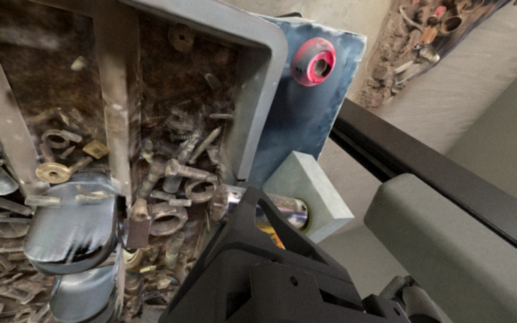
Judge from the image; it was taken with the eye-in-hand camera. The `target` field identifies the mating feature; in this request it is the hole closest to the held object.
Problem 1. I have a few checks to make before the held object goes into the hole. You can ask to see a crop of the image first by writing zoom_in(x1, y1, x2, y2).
zoom_in(180, 120, 340, 280)
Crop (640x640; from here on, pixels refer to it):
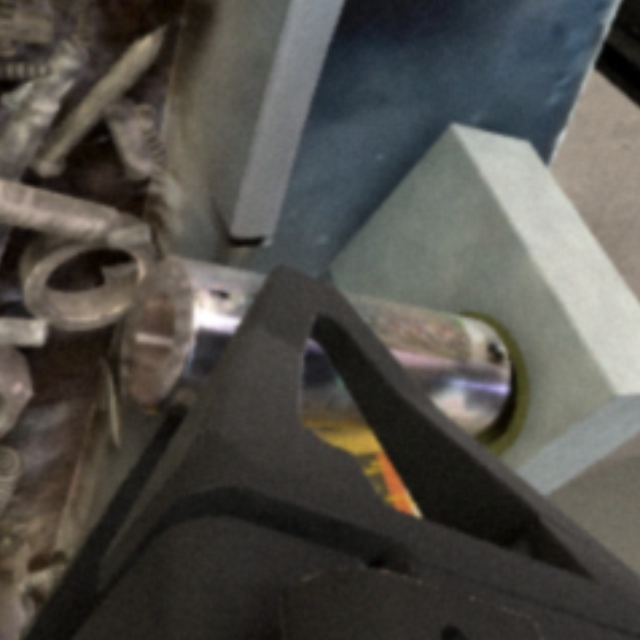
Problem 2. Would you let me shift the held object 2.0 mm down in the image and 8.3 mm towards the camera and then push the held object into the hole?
No. That move goes the wrong way. Swing the held object's tail end 6° down in the image, pivoting on its leading end. Shift the held object 2.0 mm down in the image and 8.3 mm away from the camera. Then push it straight in.
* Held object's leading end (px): (466, 377)
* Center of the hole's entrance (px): (469, 385)
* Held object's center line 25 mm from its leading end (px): (388, 367)
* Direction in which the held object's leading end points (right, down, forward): [0.78, 0.24, 0.58]
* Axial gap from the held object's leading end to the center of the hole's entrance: 9.9 mm
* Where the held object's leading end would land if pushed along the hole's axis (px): (494, 376)
